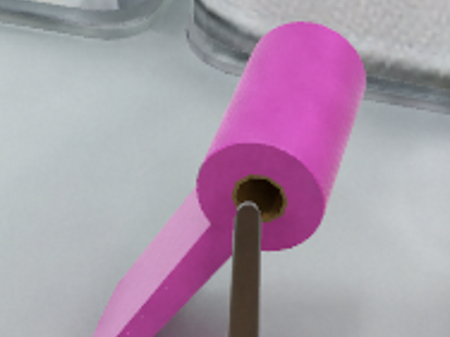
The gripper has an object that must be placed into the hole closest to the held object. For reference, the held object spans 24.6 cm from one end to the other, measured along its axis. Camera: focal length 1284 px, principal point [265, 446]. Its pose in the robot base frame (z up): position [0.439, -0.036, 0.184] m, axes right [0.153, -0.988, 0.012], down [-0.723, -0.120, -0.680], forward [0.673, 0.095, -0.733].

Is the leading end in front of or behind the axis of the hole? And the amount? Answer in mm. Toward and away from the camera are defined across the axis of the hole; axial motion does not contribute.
4 mm in front

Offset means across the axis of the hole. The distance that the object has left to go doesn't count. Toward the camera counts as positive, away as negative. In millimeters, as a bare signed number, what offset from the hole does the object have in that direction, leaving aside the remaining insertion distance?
4

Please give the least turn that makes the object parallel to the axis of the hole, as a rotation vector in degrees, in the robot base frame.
[0, 6, -12]

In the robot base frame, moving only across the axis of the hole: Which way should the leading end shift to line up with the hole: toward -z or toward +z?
-z

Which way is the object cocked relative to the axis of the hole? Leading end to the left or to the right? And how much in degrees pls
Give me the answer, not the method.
13° left

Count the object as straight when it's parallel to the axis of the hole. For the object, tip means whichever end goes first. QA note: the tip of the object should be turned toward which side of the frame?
Right

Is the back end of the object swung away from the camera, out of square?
Yes

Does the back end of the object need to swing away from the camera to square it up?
No

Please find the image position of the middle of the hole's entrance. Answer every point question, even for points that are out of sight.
[259, 198]

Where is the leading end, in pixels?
[248, 209]

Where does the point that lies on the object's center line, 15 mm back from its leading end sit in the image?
[245, 279]

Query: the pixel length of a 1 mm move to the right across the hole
6.2

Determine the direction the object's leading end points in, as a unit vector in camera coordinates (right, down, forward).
[0.02, -0.80, 0.60]

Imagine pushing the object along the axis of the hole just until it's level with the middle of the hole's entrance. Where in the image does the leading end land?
[260, 179]

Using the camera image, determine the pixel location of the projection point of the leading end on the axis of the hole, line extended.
[247, 229]
